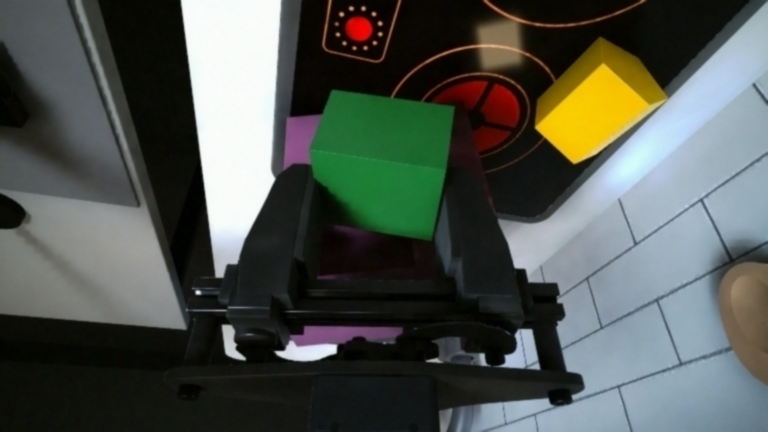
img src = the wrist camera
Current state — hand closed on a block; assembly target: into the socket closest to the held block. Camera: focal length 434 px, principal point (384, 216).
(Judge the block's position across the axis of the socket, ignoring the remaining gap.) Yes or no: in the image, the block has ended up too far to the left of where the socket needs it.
No
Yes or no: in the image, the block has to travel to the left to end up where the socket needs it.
Yes
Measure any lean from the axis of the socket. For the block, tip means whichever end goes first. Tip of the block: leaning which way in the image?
Left
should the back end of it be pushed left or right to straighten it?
left
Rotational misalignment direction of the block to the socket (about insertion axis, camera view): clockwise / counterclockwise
clockwise
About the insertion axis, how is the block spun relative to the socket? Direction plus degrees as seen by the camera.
CW 15.3°
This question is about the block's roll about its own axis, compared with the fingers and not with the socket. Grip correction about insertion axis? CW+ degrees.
-10.0°
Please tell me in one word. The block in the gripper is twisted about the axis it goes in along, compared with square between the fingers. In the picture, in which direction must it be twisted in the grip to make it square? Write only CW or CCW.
CCW
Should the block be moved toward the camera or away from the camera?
away from the camera
